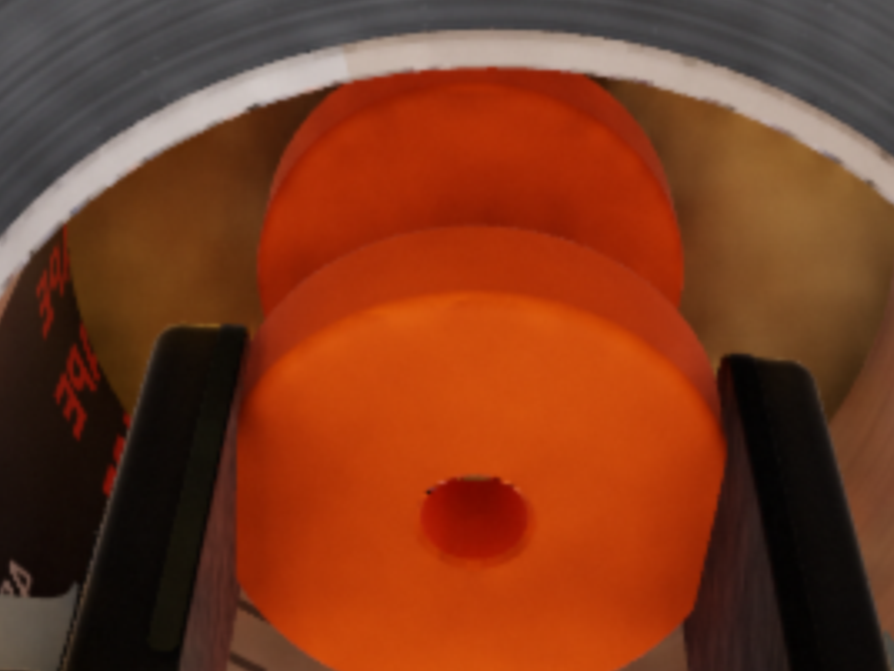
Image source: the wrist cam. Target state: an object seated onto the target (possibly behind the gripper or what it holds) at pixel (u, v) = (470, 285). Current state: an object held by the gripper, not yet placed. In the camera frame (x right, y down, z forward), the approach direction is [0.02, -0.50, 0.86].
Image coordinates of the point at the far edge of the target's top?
[471, 463]

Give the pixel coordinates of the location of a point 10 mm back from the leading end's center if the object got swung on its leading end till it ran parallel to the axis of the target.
[475, 517]

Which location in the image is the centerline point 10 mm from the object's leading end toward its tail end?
[474, 522]

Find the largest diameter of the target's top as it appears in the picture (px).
428 px

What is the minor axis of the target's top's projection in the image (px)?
374 px

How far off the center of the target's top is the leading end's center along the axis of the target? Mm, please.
22 mm

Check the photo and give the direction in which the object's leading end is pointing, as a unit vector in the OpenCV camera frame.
[0.03, -0.54, 0.84]

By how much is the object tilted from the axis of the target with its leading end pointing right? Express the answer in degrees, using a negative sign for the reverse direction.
0.5

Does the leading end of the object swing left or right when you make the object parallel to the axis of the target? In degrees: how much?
Left, 0.5 deg

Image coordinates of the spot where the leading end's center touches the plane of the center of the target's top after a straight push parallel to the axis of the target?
[474, 286]

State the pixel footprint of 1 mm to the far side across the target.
10.5

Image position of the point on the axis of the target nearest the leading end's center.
[470, 434]

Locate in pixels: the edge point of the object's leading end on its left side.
[229, 434]

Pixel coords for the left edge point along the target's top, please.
[255, 286]

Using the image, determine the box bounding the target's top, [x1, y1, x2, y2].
[257, 85, 684, 460]

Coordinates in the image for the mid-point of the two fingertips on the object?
[474, 450]

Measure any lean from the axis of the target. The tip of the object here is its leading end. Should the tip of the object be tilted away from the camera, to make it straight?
Yes

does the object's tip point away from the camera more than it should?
no

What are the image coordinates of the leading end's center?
[475, 435]

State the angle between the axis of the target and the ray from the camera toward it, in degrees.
28.9 deg
